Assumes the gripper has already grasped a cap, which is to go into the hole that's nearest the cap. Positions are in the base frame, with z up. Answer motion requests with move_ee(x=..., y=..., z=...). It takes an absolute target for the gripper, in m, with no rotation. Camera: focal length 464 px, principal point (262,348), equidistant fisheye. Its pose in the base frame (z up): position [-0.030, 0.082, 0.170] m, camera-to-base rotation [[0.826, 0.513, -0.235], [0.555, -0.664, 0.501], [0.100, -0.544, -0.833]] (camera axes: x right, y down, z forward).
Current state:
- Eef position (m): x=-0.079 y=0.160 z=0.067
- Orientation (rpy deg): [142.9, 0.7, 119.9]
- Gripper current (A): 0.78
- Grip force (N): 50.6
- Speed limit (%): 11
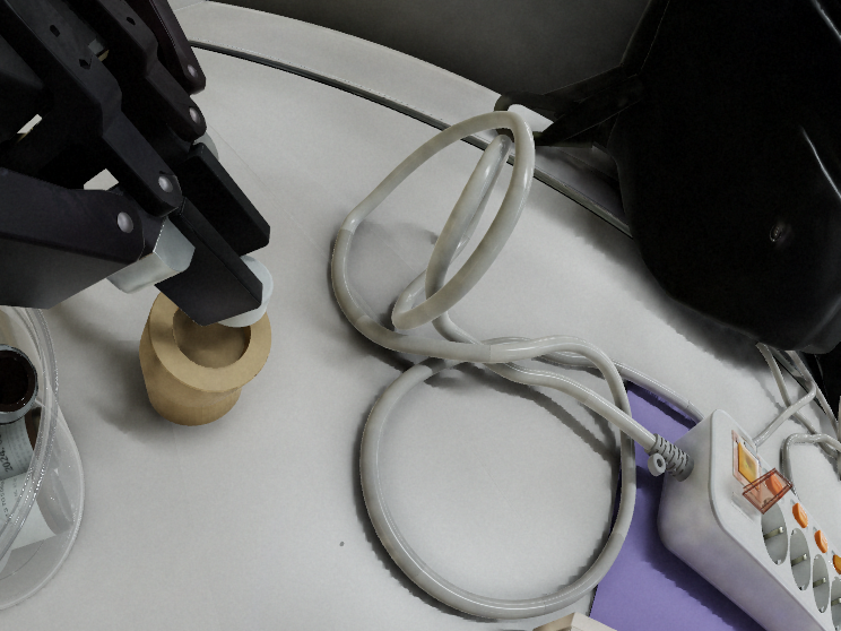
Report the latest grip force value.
50.6 N
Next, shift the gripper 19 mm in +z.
move_ee(x=-0.079, y=0.160, z=0.086)
